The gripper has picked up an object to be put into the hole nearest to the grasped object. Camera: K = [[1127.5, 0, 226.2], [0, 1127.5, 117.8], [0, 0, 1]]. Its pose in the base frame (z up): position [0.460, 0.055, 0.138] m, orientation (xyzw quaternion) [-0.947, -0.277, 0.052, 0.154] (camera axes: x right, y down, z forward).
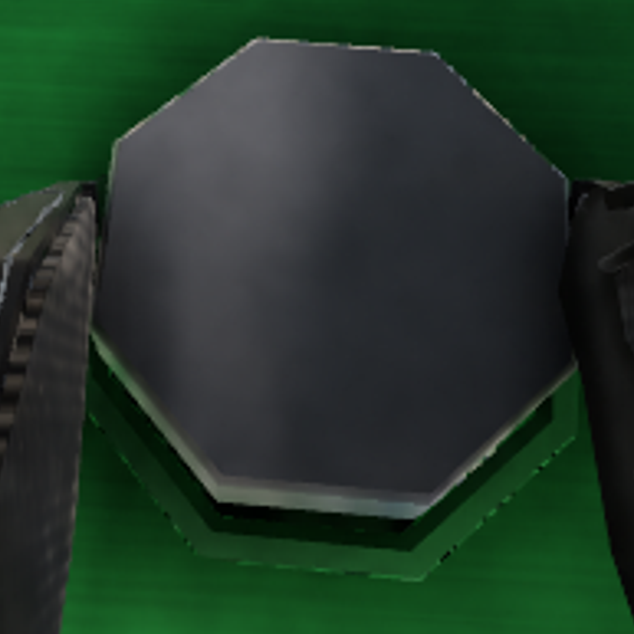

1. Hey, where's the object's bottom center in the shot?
(325, 285)

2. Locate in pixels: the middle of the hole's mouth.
(325, 303)

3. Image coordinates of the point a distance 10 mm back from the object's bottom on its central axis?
(334, 253)

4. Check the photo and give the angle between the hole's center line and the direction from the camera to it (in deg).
10°

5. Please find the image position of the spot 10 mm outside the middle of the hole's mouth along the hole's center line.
(332, 287)

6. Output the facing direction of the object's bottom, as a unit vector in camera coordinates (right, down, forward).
[-0.01, 0.43, 0.90]

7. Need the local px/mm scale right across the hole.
9.3

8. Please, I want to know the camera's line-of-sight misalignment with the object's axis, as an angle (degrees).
18°

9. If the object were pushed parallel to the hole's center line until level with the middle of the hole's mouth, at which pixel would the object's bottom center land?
(320, 298)

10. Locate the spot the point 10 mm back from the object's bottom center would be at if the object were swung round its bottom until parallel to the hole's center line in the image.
(332, 266)

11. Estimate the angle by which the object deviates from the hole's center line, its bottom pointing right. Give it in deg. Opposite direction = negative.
-1

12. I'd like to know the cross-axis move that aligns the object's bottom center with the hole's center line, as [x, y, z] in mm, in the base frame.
[0.8, -0.2, 0.0]

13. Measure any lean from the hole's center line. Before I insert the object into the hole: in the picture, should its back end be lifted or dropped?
Dropped

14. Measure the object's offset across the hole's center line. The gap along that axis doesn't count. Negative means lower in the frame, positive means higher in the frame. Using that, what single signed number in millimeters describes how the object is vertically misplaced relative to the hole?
+0.6 mm

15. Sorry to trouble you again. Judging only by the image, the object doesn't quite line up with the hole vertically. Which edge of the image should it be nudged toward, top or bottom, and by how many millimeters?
Bottom, 0.6 mm

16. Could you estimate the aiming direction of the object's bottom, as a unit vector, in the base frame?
[0.05, -0.11, -0.99]

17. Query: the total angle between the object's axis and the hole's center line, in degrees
7°
